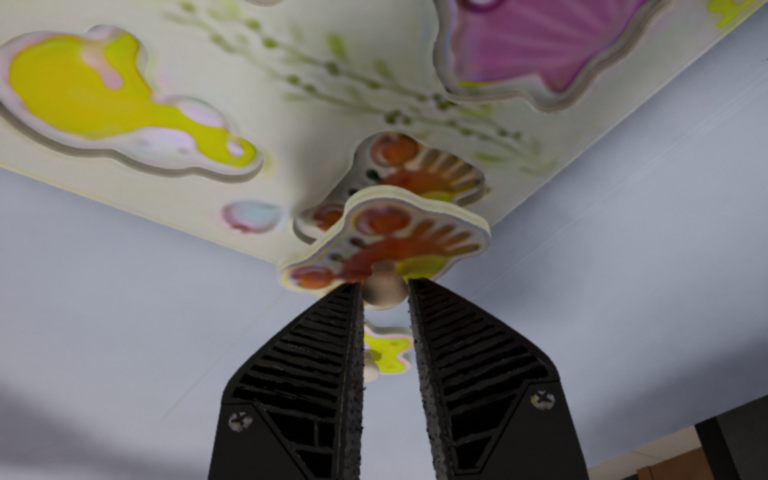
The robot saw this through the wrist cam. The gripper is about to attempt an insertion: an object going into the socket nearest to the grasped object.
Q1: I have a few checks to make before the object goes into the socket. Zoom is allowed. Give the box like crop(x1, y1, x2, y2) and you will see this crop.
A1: crop(90, 0, 520, 430)
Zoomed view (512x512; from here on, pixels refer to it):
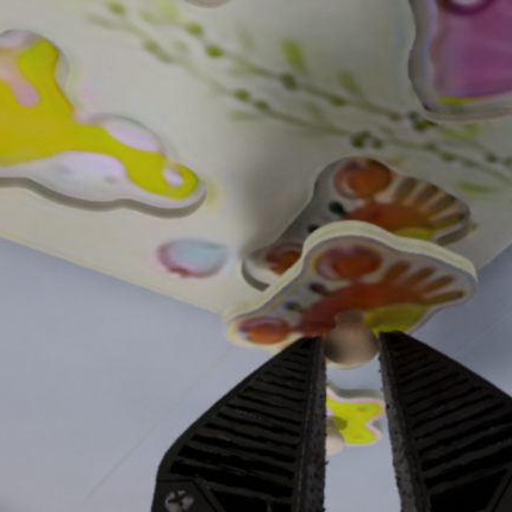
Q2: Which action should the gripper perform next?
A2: Tilt the object's tail end 7.8 deg nearer to the camera, pivoting on its leading end. Shift the object 2.9 mm to the right and 7.3 mm further from the camera. Then push it straight in.
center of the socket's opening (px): (352, 248)
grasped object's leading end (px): (343, 299)
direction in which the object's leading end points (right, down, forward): [-0.05, -0.85, 0.52]
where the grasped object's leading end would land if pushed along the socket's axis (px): (340, 230)
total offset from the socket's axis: 7.9 mm
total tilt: 7.8 deg
